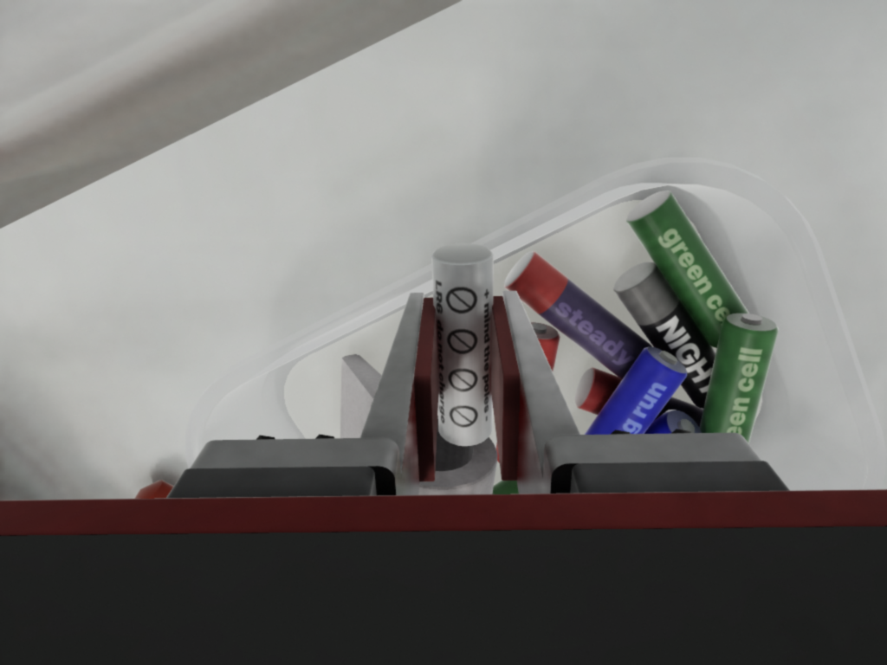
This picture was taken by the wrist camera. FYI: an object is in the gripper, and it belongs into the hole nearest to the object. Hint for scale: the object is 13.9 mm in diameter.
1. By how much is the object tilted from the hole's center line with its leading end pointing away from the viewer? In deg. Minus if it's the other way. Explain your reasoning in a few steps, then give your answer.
Leading end at (465, 435)
50 mm back along its center line: (462, 252)
If it were straight, that would be at (488, 251)
The difference has a component of 2.3 px toward the viewer
At about 1.24 px/mm, that's 2.3 / 1.24 = 1.9 mm
Its back end leans asin(1.9 / 50) = 2° that way, so its leading end points away from the viewer
So: 2
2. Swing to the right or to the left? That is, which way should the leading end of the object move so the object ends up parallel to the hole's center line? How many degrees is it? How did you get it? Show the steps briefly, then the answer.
Leading end at (465, 435)
50 mm back along its center line: (462, 252)
If it were straight, that would be at (488, 251)
The difference has a component of 25.5 px to the left
At about 4.43 px/mm, that's 25.5 / 4.43 = 5.8 mm
Its back end leans asin(5.8 / 50) = 7° that way, so its leading end points to the right
So: left, 7°
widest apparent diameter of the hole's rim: 75 px
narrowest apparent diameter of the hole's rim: 44 px
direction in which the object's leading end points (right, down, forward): [0.03, 0.90, 0.44]
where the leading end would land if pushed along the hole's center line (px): (463, 450)
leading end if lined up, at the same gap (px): (437, 433)
